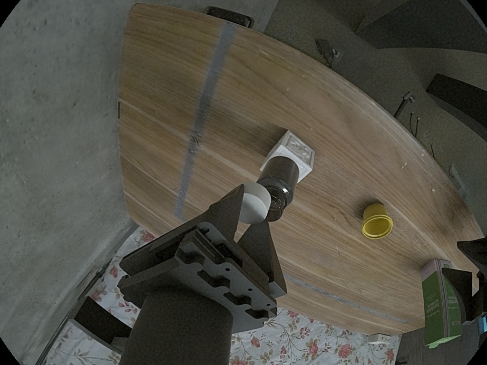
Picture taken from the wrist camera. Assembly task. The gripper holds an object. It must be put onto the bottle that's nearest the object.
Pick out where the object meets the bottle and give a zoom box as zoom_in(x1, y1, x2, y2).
zoom_in(200, 130, 300, 230)
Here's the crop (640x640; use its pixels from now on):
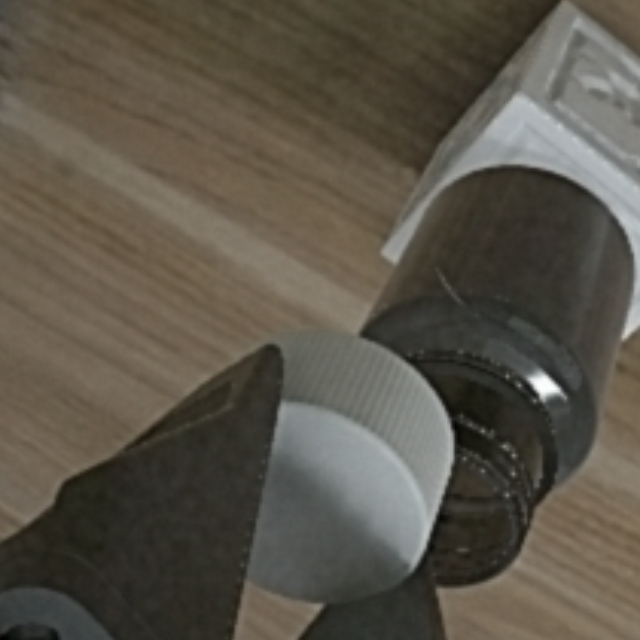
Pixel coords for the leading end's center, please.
x=332, y=433
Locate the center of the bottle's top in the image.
x=422, y=518
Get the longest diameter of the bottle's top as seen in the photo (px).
206
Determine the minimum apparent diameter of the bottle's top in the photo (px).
140
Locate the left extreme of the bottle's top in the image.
x=327, y=475
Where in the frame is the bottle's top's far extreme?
x=391, y=578
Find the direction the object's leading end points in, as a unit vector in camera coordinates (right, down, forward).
[0.30, -0.53, 0.79]
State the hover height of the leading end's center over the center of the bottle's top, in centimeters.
0.42
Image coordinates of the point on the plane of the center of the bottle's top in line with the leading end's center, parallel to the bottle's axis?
x=341, y=415
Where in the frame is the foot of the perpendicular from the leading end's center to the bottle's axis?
x=415, y=536
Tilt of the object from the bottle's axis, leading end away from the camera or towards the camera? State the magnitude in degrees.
5.1 degrees away
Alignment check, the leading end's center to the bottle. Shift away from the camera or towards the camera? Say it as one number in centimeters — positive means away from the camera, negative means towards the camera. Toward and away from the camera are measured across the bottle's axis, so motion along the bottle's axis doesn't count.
1.34
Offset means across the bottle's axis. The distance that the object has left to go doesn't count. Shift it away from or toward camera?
Away
